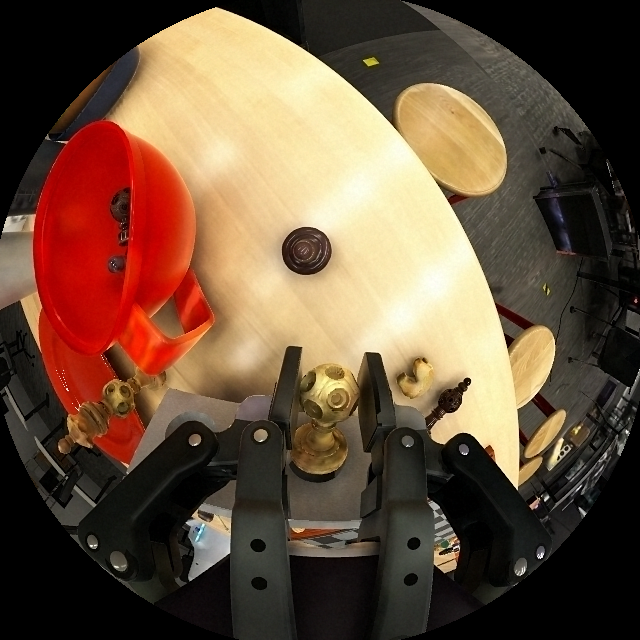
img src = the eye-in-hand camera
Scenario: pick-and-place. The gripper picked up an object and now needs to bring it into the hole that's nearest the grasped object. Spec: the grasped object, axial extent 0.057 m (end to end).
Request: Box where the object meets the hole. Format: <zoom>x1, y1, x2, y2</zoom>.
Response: <zoom>250, 340, 420, 510</zoom>
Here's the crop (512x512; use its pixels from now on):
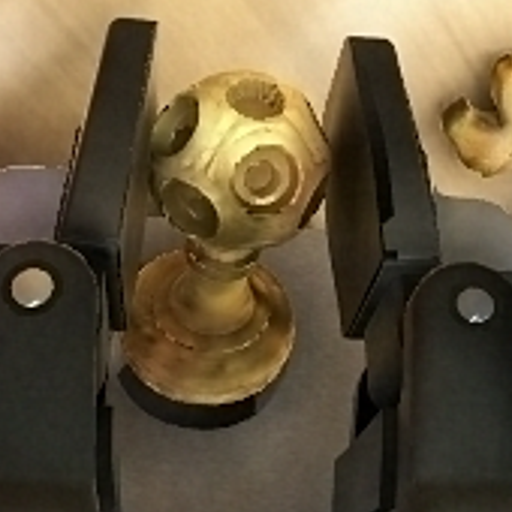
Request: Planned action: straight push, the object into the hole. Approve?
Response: Not yet. Tilt the object's rear end 3 degrees right and 7 degrees closer to the camera, pivoting on its leading end. Then guide it straight in.
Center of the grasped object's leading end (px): (204, 335)
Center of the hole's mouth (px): (200, 347)
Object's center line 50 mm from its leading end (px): (246, 139)
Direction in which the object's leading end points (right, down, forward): [-0.12, 0.91, 0.41]
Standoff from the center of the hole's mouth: 4.7 mm
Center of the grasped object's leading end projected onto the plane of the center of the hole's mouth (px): (201, 345)
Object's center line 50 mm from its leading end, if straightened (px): (254, 175)
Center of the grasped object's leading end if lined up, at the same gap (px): (204, 337)
